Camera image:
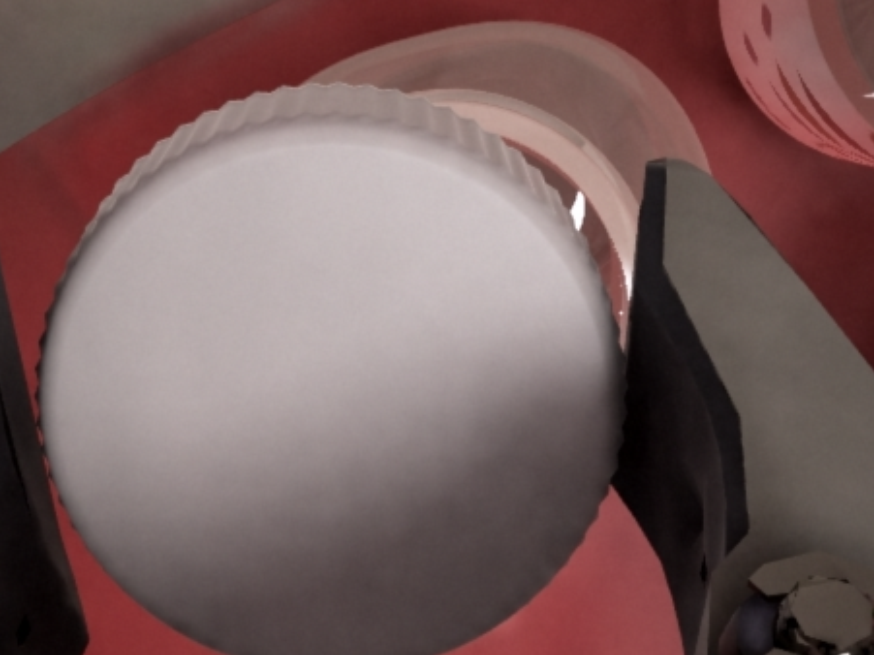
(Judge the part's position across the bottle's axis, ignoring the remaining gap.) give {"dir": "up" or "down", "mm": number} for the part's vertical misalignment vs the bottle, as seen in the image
{"dir": "up", "mm": 1.7}

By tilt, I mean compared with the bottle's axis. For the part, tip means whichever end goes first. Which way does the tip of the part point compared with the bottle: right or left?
Left

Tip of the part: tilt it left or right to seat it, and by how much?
Right by 5°

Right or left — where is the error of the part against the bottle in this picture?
Left

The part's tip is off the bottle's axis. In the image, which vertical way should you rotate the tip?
Down
